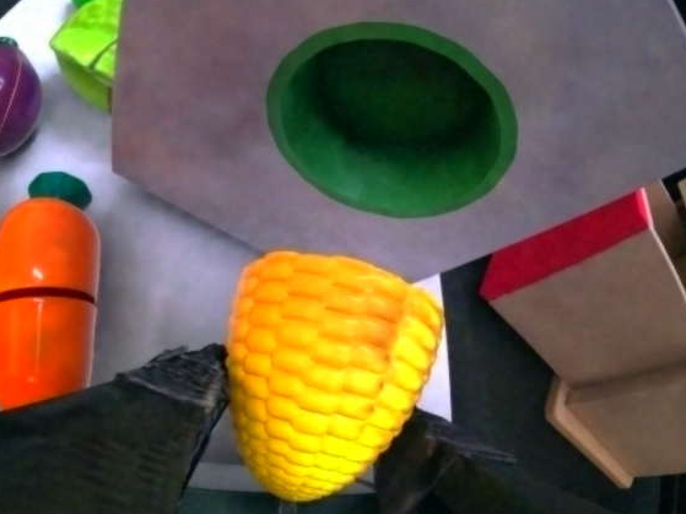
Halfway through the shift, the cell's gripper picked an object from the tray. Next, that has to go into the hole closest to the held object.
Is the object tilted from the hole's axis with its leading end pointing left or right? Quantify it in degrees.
left, 1 degree
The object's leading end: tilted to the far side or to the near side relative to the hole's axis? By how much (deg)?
far side, 1 degree
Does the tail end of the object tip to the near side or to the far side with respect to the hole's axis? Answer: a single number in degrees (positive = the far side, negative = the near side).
-1
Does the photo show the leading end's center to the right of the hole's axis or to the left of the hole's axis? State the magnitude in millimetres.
left, 0.3 mm
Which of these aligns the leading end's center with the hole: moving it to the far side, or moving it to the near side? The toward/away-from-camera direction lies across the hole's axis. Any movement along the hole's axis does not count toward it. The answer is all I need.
near side
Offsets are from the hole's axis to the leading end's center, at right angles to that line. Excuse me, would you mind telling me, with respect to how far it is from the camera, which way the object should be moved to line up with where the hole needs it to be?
Nearer the camera
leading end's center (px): (340,306)
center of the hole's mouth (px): (387,137)
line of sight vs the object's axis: 67 degrees
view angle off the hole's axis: 39 degrees
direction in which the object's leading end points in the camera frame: [0.25, -0.85, 0.46]
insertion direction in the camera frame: [0.26, -0.85, 0.45]
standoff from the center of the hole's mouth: 25.9 mm
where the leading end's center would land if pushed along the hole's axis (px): (367,207)
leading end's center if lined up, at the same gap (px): (358,250)
